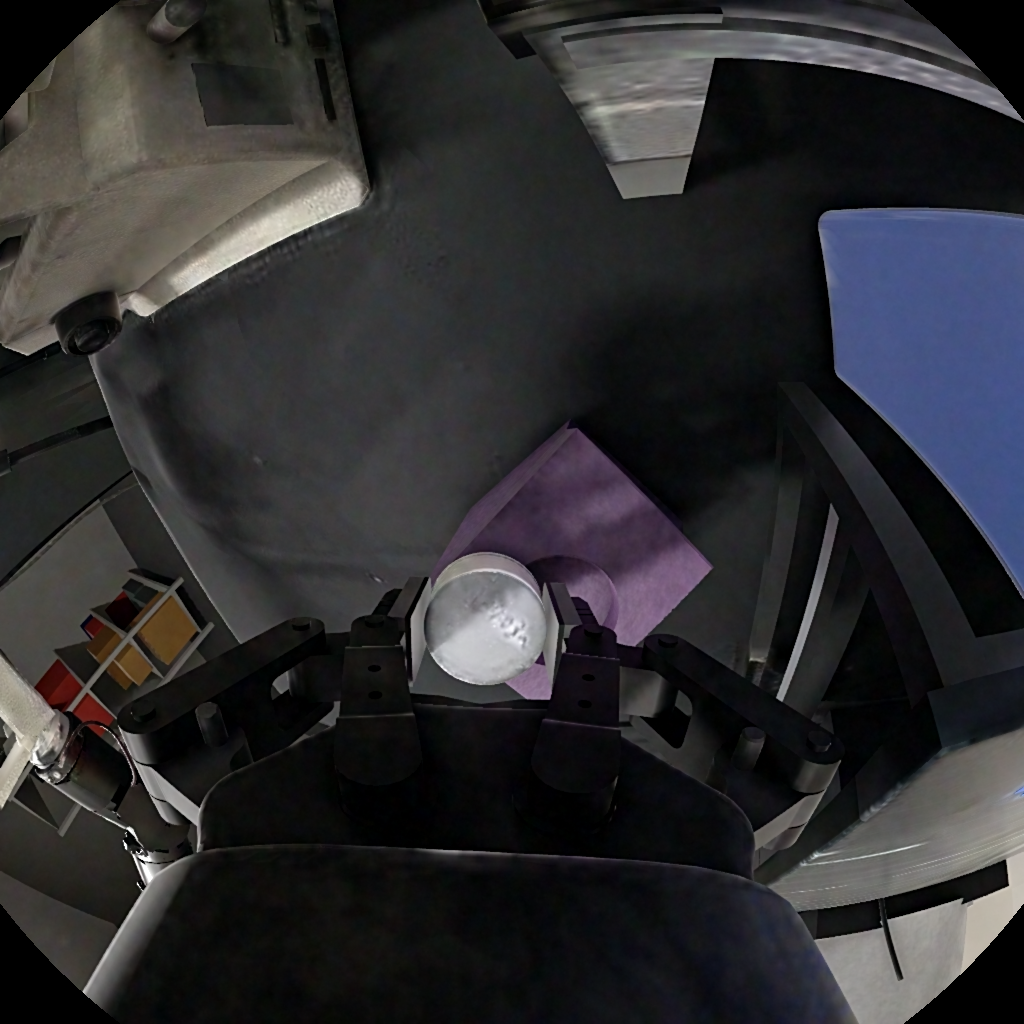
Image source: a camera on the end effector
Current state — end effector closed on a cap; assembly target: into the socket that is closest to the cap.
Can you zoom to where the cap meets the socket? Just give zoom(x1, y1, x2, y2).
zoom(220, 300, 660, 740)
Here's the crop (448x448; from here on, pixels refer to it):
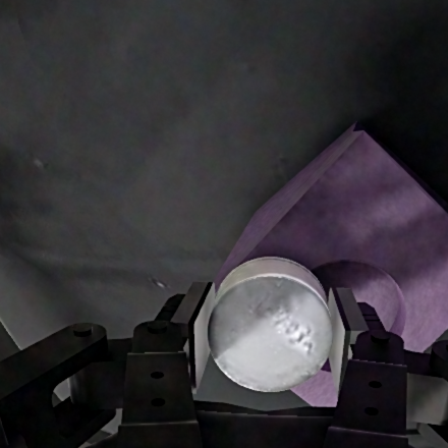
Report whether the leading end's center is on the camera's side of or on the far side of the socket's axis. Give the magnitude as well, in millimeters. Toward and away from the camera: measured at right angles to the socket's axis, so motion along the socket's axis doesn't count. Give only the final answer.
Camera's side, 4.9 mm
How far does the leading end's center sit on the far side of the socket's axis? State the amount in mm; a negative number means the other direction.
-4.9
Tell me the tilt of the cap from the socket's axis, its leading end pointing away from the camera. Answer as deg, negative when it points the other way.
+3
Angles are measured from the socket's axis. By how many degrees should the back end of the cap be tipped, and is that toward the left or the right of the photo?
4°, toward the left.
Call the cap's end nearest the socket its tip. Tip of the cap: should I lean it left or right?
Right.
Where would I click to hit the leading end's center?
x=270, y=312
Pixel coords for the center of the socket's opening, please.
x=345, y=319
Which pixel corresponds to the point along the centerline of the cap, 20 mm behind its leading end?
x=270, y=333
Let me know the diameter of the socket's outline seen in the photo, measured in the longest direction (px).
124 px
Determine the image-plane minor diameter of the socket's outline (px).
112 px
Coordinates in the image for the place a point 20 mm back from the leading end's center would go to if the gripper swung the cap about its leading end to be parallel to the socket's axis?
x=266, y=336
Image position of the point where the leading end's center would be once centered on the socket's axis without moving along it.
x=346, y=323
